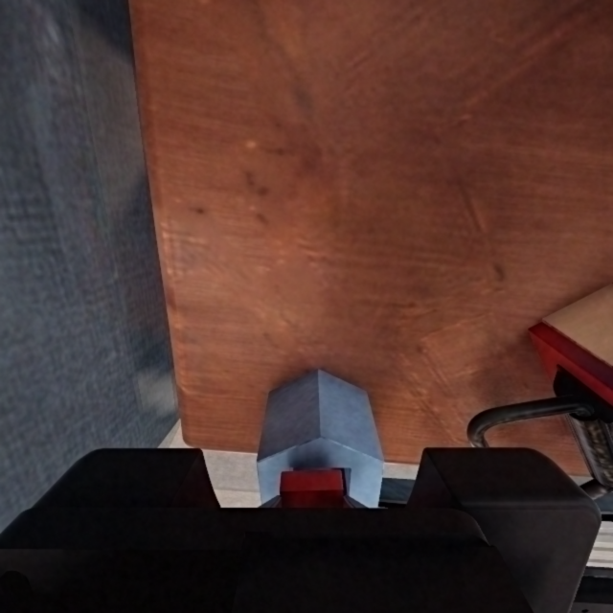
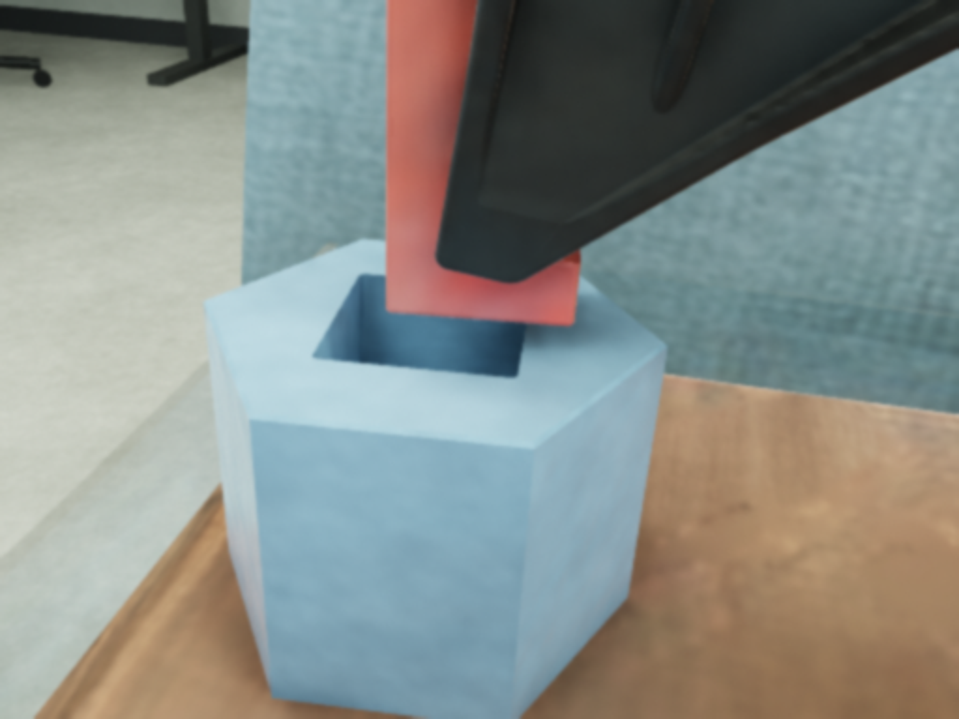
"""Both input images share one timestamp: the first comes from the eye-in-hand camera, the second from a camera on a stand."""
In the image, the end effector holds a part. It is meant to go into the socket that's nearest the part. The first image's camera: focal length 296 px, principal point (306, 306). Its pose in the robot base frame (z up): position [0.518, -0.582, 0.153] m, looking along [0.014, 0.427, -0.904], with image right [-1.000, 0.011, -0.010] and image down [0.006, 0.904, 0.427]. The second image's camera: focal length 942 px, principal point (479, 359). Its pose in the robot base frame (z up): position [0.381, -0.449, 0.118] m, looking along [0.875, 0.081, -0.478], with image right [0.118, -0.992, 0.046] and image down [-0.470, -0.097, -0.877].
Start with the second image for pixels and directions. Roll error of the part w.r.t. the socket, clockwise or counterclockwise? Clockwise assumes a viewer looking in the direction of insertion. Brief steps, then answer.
Across its leading end, its midline runs from (398, 275) to (571, 287)
Matched to the socket, that would run from (399, 273) to (571, 289)
So it's rolled about 3° counterclockwise
Answer: Counterclockwise
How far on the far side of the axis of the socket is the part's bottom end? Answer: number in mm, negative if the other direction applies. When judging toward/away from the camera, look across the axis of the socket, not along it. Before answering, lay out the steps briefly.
The second image: leading end at (485, 281), socket at (430, 320)
The first image: leading end at (312, 488), socket at (319, 486)
Let g be the gap along the axis, d the offset away from the second image's camera, and s the offset to the right in the second image
s ≈ 8.3 mm
In the second image it looks 6.4 mm out along the axis: 0.9 g + 0.44 d - 0.01 s = 6.4
In the first image it looks -3.7 mm across the axis (right is positive): -1.0 d - 0.09 s = -3.7
Solving: g = 5.8 mm, d = 3.0 mm
Answer: 3.0
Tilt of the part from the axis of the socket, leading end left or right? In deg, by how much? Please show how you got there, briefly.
Leading end at (485, 281)
10 mm back along its center line: (488, 221)
If it were straight, that would be at (488, 221)
The difference has a component of 0.3 px right
At about 6.52 px/mm, that's 0.3 / 6.52 = 0.0 mm
Its tail end leans asin(0.0 / 10) = 0° that way
Answer: 0 degrees
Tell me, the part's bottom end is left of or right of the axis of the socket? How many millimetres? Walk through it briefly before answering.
Leading end at (485, 281), socket at (430, 320)
Gap along the axis ≈ 5.8 mm
Pushed straight in, it lands at (483, 314)
Its miss has a component of 52.2 px right
Scale that way ≈ 6.26 px/mm
Offset = 52.2 / 6.26 = 8.3 mm
Answer: Right, 8.3 mm
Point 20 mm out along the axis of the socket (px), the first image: (321, 528)
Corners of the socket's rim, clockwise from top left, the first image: (289, 467), (351, 467), (348, 504), (291, 504)
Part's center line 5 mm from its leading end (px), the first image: (312, 498)
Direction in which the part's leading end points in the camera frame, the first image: [0.01, -0.42, 0.91]
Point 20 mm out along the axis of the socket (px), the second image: (433, 199)
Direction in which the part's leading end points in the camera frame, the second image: [-0.05, 0.88, 0.48]
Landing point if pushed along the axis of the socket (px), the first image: (312, 477)
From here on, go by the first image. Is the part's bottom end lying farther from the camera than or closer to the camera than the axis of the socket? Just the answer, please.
Closer
